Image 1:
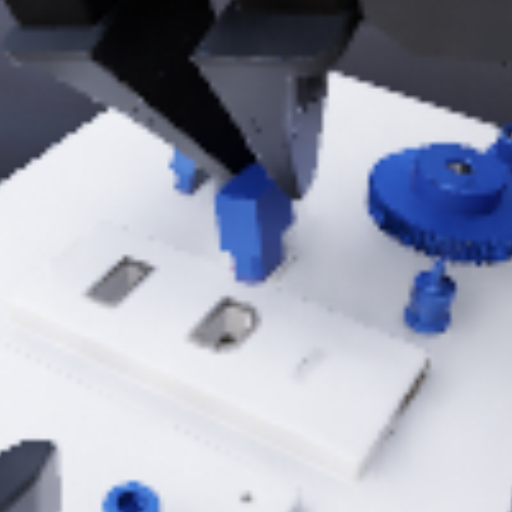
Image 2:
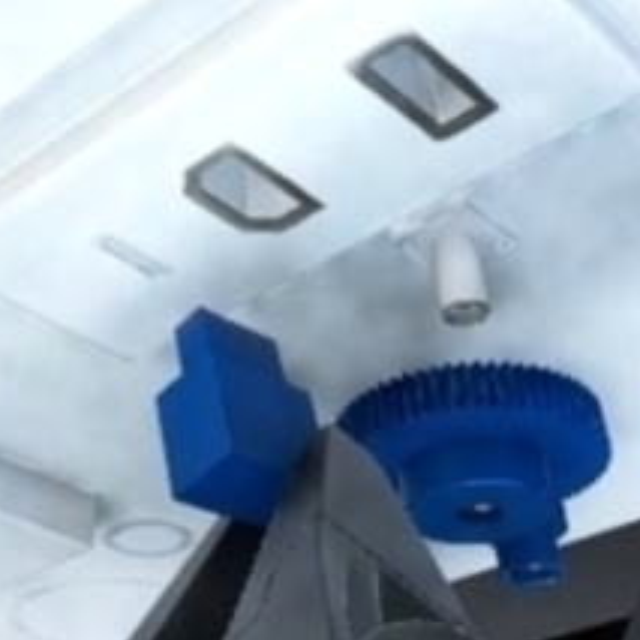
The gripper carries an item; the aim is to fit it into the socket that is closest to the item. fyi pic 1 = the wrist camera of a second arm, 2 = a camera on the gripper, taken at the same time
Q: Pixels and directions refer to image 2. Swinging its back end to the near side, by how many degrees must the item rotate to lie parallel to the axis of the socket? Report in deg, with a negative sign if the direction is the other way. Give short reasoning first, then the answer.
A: If it were straight, the item would be seen about 59° from end-on
It's seen about 53° from end-on
Its back end leans 59 - 53 = 6° to the near side, so its leading end points to the far side
Answer: -6

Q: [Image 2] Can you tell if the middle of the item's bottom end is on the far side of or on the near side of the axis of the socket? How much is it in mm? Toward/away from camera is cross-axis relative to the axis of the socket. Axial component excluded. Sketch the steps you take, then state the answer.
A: Image 2: leading end at [221, 338], socket at [246, 194]
Image 1: leading end at [262, 270], socket at [226, 326]
Let g be the gap along the axis, d the offset away from image 2's camera, and s the offset to the right in image 2
s ≈ -4.1 mm
In image 2 it looks 22.2 mm out along the axis: 0.79 g + 0.61 d + 0.01 s = 22.2
In image 1 it looks 8.4 mm across the axis (right is positive): 0.95 d - 0.32 s = 8.4
Solving: g = 22.4 mm, d = 7.5 mm
Answer: far side, 7.5 mm

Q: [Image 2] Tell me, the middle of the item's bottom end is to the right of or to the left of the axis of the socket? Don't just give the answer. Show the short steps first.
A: Leading end at [221, 338], socket at [246, 194]
Gap along the axis ≈ 22.4 mm
Pushed straight in, it lands at [222, 222]
Its miss has a component of 24.1 px left
Scale that way ≈ 5.92 px/mm
Offset = 24.1 / 5.92 = 4.1 mm
Answer: left

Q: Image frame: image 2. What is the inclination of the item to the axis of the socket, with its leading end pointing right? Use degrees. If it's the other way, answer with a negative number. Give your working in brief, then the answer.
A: Leading end at [221, 338]
20 mm back along its center line: [247, 452]
If it were straight, that would be at [220, 463]
The difference has a component of 27.4 px right
At about 7.0 px/mm, that's 27.4 / 7.0 = 3.9 mm
Its back end leans asin(3.9 / 20) = 11° that way, so its leading end points left
Answer: -11
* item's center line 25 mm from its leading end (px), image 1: [252, 186]
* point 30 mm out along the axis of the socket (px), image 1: [233, 241]
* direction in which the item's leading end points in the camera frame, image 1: [0.14, 0.81, 0.58]
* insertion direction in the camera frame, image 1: [-0.03, 0.71, 0.71]
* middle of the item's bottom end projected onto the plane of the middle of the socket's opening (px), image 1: [256, 331]

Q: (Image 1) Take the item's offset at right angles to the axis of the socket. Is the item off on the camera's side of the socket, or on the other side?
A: the camera's side

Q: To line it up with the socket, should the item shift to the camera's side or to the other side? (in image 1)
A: the other side
